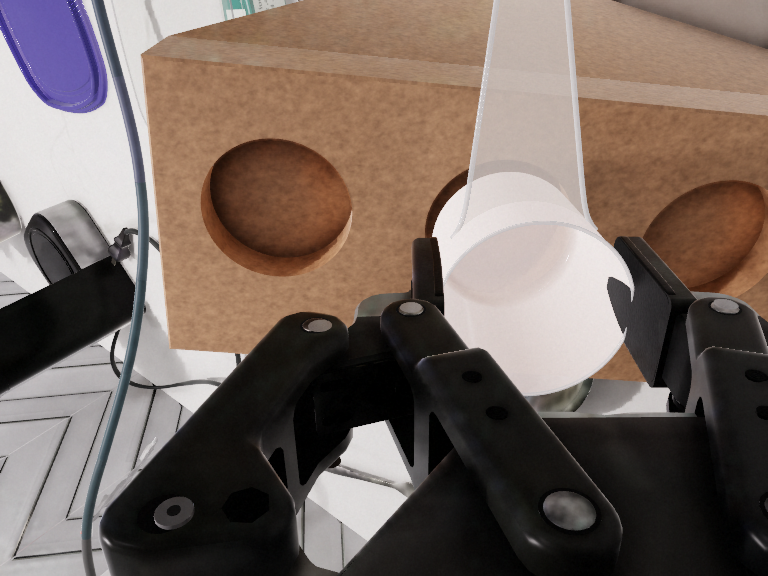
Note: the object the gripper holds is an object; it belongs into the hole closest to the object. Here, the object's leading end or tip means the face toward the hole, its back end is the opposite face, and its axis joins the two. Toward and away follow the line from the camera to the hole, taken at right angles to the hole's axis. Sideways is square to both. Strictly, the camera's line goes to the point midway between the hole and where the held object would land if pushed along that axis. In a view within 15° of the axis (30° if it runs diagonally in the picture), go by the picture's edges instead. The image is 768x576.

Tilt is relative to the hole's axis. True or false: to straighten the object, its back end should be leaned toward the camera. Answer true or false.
false

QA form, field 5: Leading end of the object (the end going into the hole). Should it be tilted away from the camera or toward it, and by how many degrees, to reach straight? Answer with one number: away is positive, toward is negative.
-5°

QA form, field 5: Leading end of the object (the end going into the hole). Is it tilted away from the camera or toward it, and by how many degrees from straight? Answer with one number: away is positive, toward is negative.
5°
